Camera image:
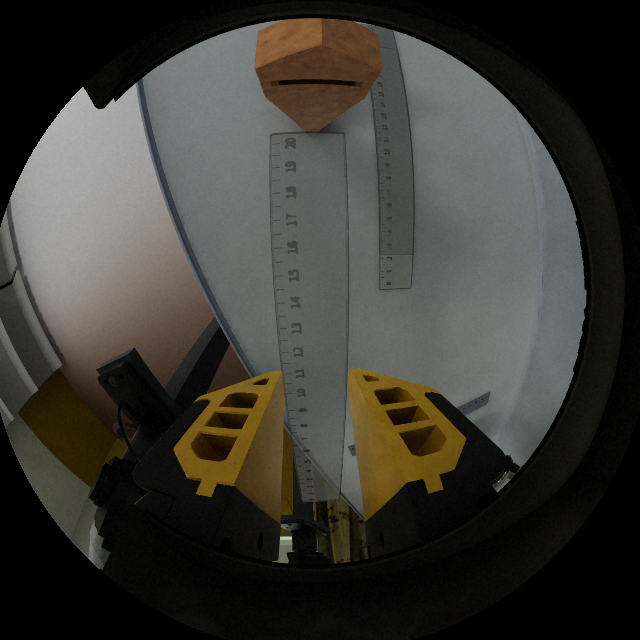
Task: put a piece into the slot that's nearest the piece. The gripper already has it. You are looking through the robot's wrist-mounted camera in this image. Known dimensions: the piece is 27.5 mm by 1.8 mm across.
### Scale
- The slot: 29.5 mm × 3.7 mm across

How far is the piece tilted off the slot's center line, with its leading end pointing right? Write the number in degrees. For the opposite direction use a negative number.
-0.4

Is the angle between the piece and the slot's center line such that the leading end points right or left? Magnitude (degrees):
Left, 0.4°

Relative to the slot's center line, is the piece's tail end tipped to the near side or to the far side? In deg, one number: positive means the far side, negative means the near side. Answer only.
-7.8
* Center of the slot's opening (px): (317, 81)
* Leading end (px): (307, 132)
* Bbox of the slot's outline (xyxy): [278, 80, 356, 86]
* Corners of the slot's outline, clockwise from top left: (278, 80), (356, 81), (354, 86), (278, 85)
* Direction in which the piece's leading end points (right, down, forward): [-0.02, -0.95, -0.31]
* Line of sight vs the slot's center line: 56.5°
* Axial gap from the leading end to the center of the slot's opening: 24.4 mm
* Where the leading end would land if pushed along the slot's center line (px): (307, 82)
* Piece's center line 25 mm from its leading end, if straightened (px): (308, 193)
